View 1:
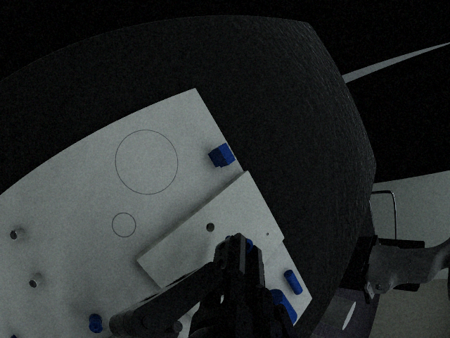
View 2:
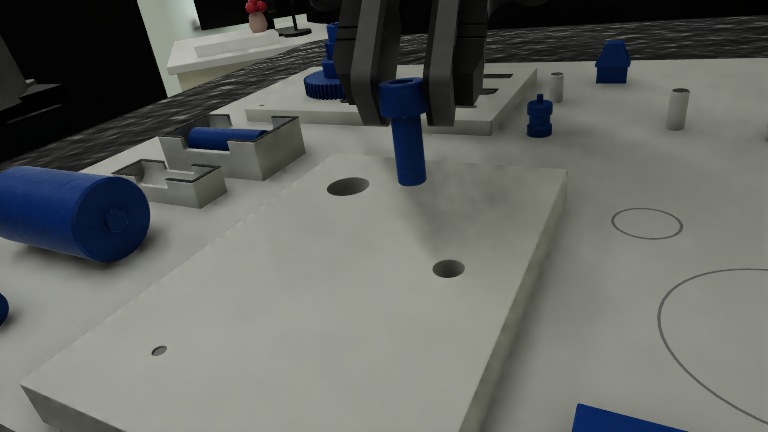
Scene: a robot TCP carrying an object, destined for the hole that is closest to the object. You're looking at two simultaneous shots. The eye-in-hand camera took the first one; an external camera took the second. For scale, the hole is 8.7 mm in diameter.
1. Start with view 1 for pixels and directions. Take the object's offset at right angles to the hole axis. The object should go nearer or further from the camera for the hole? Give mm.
Nearer, 5.9 mm.
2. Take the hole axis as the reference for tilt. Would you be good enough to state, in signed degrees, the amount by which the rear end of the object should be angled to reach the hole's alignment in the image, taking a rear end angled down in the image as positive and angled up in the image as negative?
-5°
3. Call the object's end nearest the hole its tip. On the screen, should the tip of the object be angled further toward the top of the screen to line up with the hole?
No
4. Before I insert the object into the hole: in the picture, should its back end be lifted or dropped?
Lifted
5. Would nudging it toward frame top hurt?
No
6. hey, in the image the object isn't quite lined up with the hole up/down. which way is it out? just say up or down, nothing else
down
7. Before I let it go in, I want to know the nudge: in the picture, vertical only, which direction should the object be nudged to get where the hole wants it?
Up
